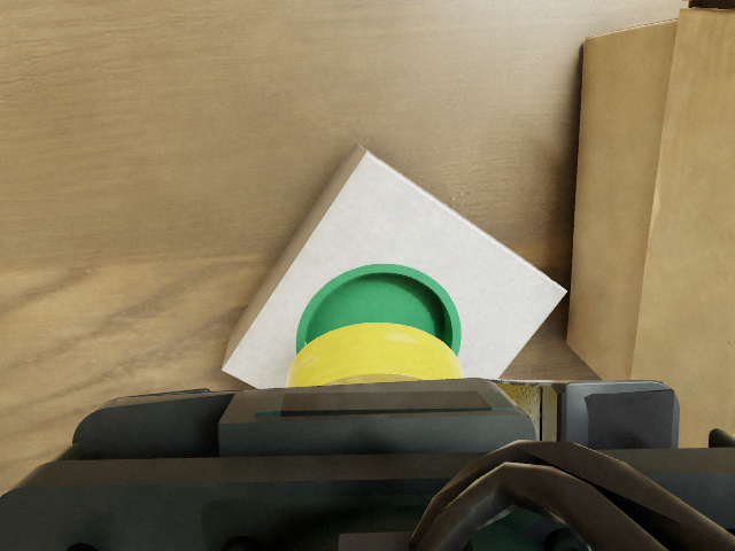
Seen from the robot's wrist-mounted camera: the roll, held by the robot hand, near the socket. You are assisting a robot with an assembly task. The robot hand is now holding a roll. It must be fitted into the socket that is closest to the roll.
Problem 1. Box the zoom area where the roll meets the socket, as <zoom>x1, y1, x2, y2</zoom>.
<zoom>180, 230, 490, 540</zoom>
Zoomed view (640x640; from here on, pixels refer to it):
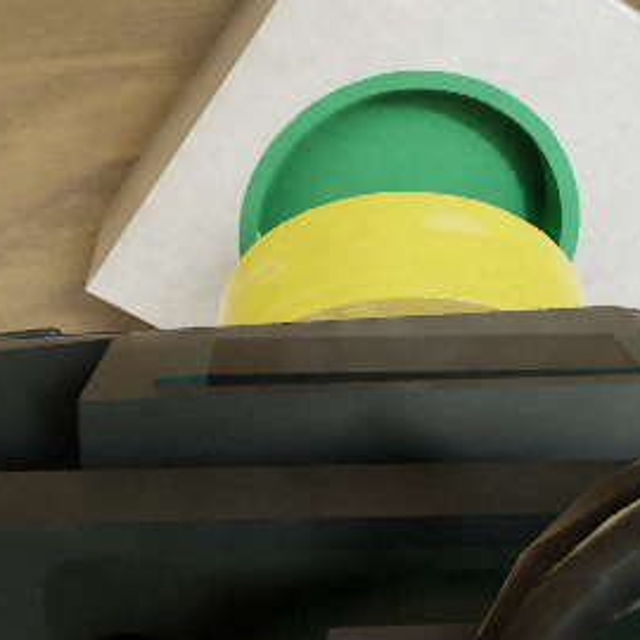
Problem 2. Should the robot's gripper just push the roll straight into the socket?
Not yet. Tilt the roll's tail end 11° to the right and 18° toward the viewer, pivoting on its leading end. Move the roll 5.8 mm to the right and 4.1 mm away from the viewer. Then guide it straight in.
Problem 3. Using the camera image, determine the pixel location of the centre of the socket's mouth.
[412, 232]
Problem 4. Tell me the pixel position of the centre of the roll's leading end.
[402, 319]
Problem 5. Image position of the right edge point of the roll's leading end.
[583, 291]
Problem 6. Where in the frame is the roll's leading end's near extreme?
[349, 195]
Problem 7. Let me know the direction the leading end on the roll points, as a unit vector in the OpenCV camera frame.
[-0.02, -0.63, 0.77]
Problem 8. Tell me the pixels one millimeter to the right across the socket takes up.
5.5
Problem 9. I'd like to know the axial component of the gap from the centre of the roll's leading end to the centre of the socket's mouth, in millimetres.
34.5 mm
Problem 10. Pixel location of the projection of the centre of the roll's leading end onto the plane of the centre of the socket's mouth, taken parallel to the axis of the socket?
[376, 222]
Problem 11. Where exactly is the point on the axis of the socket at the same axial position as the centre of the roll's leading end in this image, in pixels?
[445, 331]
